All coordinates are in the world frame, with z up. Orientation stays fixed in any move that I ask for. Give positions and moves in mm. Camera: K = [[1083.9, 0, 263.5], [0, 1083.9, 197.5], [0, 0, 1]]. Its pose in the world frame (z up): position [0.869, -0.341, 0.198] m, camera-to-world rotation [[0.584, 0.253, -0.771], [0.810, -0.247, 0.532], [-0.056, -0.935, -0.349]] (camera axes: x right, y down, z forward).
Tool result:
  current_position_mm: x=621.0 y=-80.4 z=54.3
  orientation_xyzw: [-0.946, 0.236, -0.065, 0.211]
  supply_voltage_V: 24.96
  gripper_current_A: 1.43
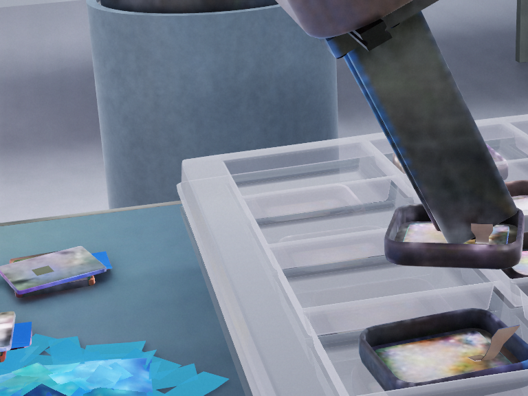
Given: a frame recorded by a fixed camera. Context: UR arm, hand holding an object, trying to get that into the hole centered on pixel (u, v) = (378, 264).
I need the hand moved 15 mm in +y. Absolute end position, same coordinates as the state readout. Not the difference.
x=621.0 y=-65.4 z=54.3
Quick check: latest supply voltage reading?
24.96 V
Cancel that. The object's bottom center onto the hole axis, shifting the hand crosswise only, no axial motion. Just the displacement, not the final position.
x=-11.7 y=-25.3 z=0.0
